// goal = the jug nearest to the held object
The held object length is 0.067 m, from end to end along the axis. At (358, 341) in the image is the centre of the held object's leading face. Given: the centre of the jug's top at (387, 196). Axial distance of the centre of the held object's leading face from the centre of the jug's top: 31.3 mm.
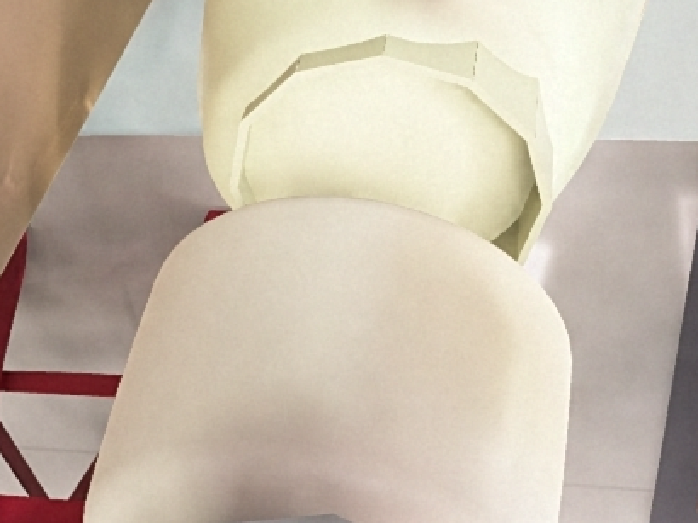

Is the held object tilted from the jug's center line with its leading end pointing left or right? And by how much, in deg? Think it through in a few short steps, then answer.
Leading end at (358, 341)
20 mm back along its center line: (333, 465)
If it were straight, that would be at (335, 459)
The difference has a component of 1.0 px left
At about 7.98 px/mm, that's 1.0 / 7.98 = 0.1 mm
Its rear end leans asin(0.1 / 20) = 0° that way
Answer: 0°

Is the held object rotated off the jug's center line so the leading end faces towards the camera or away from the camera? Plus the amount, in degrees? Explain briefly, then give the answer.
Leading end at (358, 341)
20 mm back along its center line: (333, 465)
If it were straight, that would be at (335, 459)
The difference has a component of 7.5 px away from the camera
At about 4.67 px/mm, that's 7.5 / 4.67 = 1.6 mm
Its rear end leans asin(1.6 / 20) = 5° that way, so its leading end points towards the camera
Answer: towards, 5°

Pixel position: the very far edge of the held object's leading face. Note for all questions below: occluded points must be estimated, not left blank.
(337, 449)

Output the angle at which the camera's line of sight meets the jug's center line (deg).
40°

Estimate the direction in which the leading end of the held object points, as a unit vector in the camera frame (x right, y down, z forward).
[0.17, -0.75, 0.64]

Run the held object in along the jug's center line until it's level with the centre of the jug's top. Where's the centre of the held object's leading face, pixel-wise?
(387, 197)
